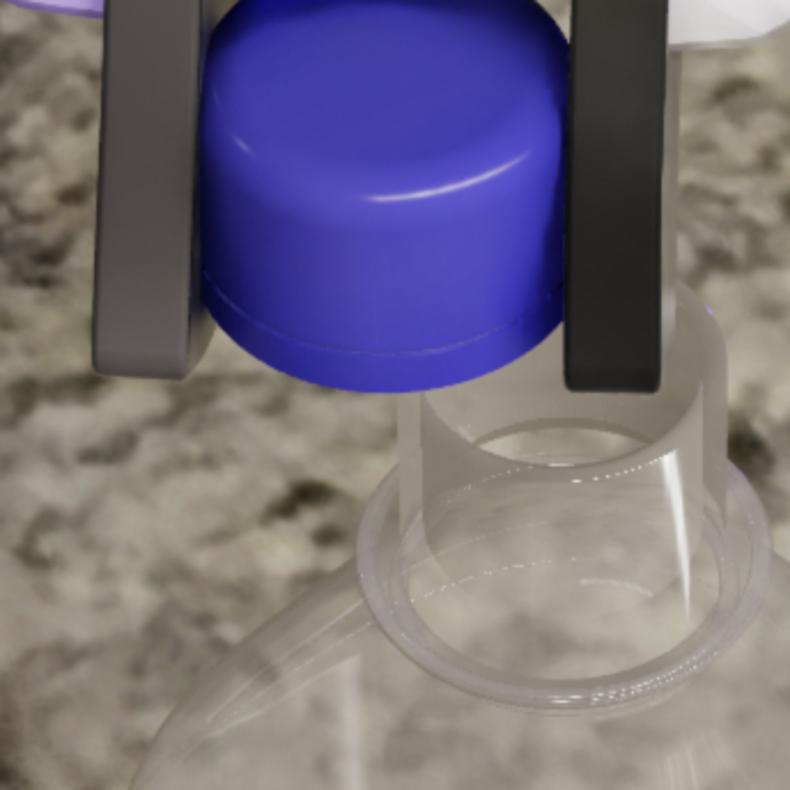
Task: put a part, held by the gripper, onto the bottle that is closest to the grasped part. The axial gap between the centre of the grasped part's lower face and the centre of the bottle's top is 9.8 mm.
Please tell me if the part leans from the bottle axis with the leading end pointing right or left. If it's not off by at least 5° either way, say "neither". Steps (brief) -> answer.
Leading end at (391, 254)
10 mm back along its center line: (387, 158)
If it were straight, that would be at (388, 158)
The difference has a component of 0.7 px left
At about 13.46 px/mm, that's 0.7 / 13.46 = 0.1 mm
Its upper end leans asin(0.1 / 10) = 1° that way, so its leading end points right
Final answer: neither

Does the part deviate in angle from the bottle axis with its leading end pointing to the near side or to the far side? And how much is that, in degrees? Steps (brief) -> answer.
Leading end at (391, 254)
10 mm back along its center line: (387, 158)
If it were straight, that would be at (388, 158)
The difference has a component of 0.0 px to the near side
At about 9.36 px/mm, that's 0.0 / 9.36 = 0.0 mm
Its upper end leans asin(0.0 / 10) = 0° that way
Final answer: 0°

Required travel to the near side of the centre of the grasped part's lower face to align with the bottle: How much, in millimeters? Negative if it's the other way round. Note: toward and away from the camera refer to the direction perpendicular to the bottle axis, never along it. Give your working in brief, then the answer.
Leading end at (391, 254), bottle at (561, 362)
Gap along the axis ≈ 9.8 mm
Pushed straight on, it lands at (394, 345)
Its miss has a component of 20.8 px to the far side
Scale that way ≈ 9.38 px/mm
Offset = 20.8 / 9.38 = 2.2 mm
Final answer: 2.2
